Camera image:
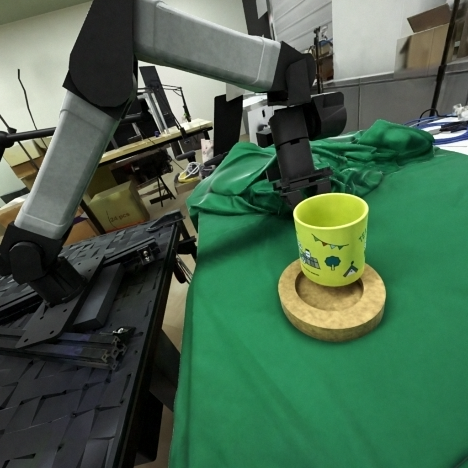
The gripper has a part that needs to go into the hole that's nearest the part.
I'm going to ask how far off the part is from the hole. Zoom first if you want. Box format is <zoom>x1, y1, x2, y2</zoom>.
<zoom>260, 190, 430, 360</zoom>
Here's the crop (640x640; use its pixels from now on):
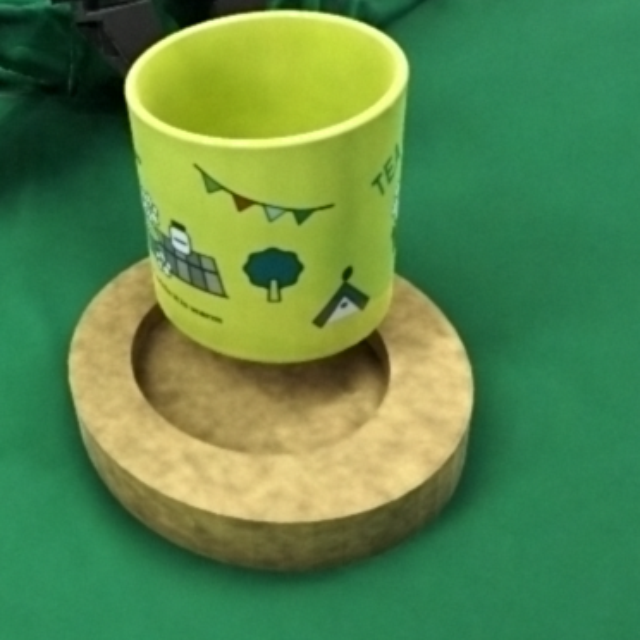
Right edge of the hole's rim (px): (389, 357)
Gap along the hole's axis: 12.1 mm
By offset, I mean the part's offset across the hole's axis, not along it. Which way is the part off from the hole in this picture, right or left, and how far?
Right, 6.5 mm
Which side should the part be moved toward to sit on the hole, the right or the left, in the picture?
left
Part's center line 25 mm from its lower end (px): (265, 234)
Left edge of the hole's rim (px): (130, 350)
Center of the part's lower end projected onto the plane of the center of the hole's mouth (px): (268, 306)
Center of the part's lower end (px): (267, 284)
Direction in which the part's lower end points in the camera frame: [0.26, 0.81, 0.53]
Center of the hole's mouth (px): (253, 353)
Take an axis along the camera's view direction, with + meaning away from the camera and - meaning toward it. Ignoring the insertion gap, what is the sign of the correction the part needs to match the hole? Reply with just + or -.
-
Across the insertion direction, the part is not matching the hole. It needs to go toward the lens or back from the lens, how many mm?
Toward the lens, 24.8 mm.
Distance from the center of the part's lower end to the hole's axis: 25.6 mm
